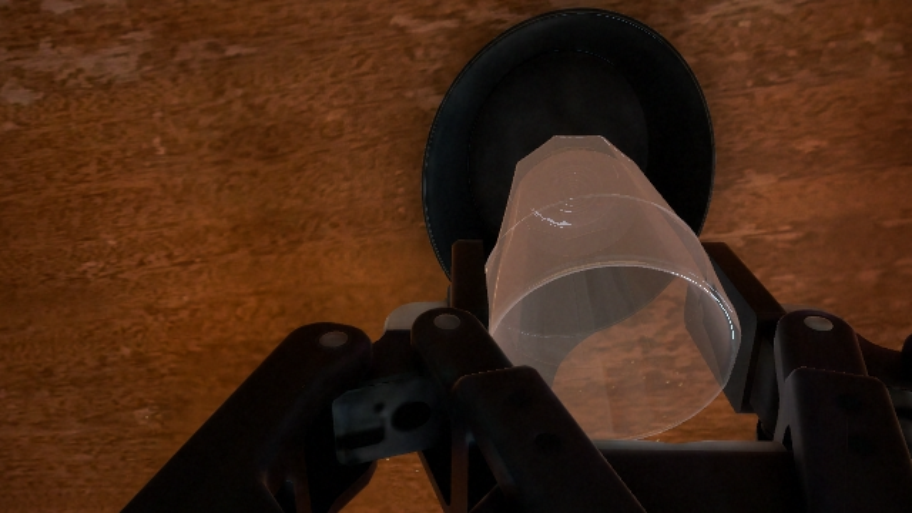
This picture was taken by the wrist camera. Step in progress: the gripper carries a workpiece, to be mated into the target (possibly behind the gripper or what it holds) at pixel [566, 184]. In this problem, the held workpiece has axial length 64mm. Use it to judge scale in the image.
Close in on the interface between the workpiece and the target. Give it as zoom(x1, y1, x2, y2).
zoom(380, 0, 880, 500)
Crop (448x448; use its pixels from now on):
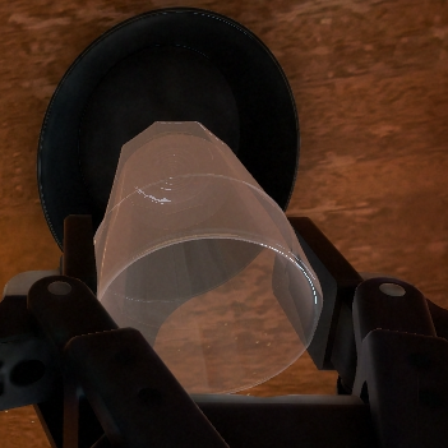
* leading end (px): (171, 168)
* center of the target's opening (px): (166, 165)
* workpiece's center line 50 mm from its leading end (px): (195, 282)
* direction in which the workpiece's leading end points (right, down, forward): [0.02, -0.60, 0.80]
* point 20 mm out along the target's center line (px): (170, 179)
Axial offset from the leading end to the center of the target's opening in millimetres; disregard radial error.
Can't tell exactly from nearly end-on: about 4 to 26 mm. A side view would settle it.
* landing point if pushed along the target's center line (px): (169, 160)
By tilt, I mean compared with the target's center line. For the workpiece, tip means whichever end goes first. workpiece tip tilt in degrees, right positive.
-4
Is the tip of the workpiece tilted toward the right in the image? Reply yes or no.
no
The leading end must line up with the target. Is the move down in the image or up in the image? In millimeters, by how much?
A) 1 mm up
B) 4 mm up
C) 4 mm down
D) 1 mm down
D
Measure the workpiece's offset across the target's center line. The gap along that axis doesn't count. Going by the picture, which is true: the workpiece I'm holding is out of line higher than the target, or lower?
higher
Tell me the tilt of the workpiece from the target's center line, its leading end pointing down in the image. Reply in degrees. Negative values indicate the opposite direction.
-20
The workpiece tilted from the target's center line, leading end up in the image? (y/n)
yes
